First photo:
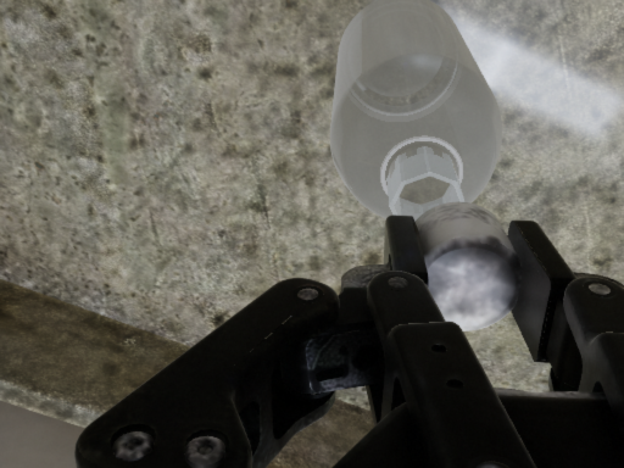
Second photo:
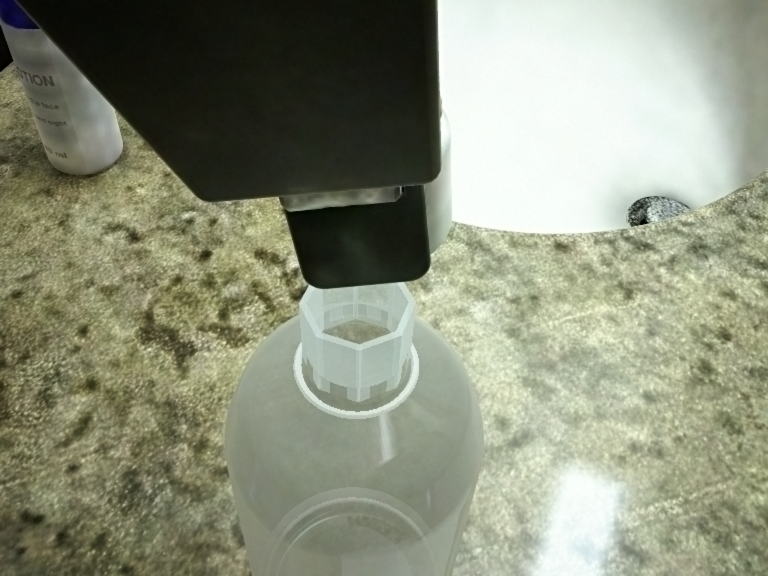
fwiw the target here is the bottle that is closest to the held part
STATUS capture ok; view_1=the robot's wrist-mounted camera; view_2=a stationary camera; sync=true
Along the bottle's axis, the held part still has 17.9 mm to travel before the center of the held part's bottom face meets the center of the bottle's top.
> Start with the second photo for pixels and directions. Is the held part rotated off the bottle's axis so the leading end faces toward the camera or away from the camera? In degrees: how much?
1° toward
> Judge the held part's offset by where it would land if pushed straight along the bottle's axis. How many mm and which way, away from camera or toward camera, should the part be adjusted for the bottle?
6 mm toward the camera.
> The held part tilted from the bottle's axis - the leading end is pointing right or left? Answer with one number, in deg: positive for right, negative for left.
6
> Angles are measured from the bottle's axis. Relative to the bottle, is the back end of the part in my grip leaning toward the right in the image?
No
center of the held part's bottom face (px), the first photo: (454, 248)
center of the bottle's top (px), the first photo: (427, 206)
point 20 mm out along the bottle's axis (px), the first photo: (433, 240)
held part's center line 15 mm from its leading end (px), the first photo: (463, 274)
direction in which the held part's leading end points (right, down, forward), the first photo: [0.06, -0.43, 0.90]
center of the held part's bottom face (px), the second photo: (376, 216)
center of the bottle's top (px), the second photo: (357, 302)
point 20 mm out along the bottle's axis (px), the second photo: (357, 233)
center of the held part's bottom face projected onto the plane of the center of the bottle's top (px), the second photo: (374, 278)
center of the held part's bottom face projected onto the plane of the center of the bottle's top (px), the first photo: (447, 216)
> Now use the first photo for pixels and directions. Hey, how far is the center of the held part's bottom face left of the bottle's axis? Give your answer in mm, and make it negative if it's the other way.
-5
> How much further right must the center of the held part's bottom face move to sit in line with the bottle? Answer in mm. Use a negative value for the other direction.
-5
